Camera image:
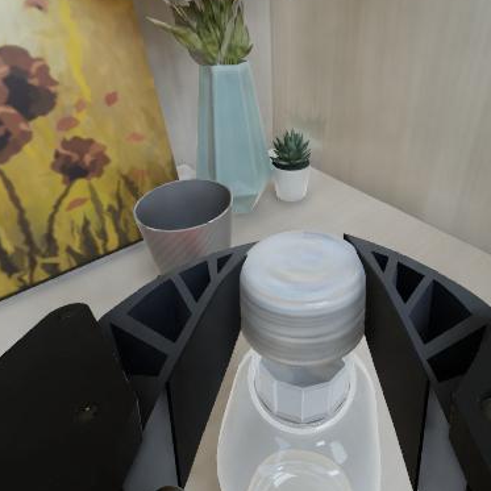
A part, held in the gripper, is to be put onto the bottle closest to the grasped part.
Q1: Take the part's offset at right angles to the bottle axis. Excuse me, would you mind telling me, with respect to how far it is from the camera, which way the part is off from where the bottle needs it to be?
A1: Too far from the camera
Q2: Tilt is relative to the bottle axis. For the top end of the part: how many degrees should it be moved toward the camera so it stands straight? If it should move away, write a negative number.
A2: +8.7°
